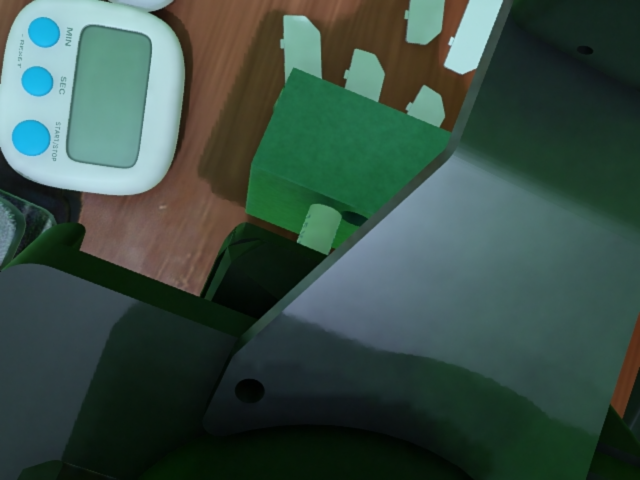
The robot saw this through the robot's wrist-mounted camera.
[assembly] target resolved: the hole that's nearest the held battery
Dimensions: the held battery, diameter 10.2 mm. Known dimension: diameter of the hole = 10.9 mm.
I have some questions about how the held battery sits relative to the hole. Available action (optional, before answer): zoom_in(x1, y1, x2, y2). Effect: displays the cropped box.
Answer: zoom_in(280, 170, 410, 300)
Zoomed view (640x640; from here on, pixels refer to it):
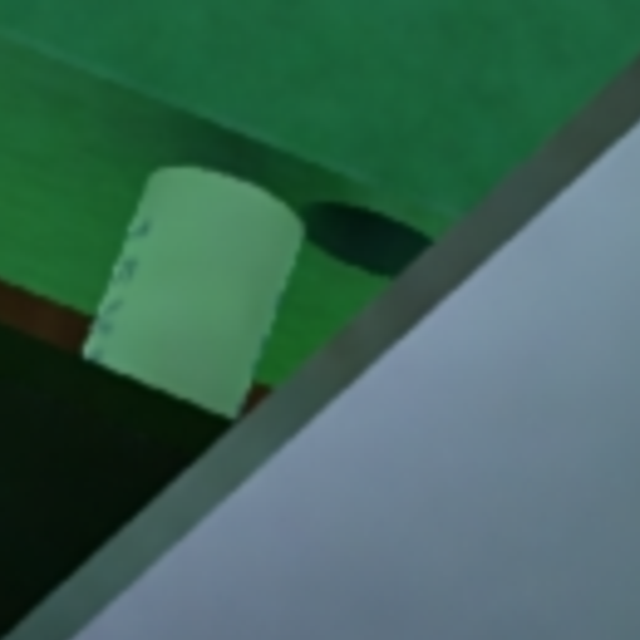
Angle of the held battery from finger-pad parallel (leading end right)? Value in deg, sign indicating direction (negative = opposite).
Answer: 1
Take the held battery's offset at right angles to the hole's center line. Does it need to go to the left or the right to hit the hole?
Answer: right
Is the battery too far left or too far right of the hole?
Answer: left
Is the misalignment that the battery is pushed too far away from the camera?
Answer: No
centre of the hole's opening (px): [372, 242]
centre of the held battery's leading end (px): [228, 199]
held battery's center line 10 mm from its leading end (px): [176, 342]
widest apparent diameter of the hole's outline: 171 px
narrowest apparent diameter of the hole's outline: 60 px
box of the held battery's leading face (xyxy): [151, 159, 306, 238]
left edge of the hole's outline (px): [292, 213]
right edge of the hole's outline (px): [452, 272]
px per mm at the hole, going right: 15.5
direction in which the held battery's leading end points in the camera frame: [0.33, -0.89, 0.31]
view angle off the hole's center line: 69°
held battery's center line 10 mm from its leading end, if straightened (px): [174, 341]
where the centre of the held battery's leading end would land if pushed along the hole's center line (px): [243, 162]
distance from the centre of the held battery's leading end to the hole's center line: 11 mm
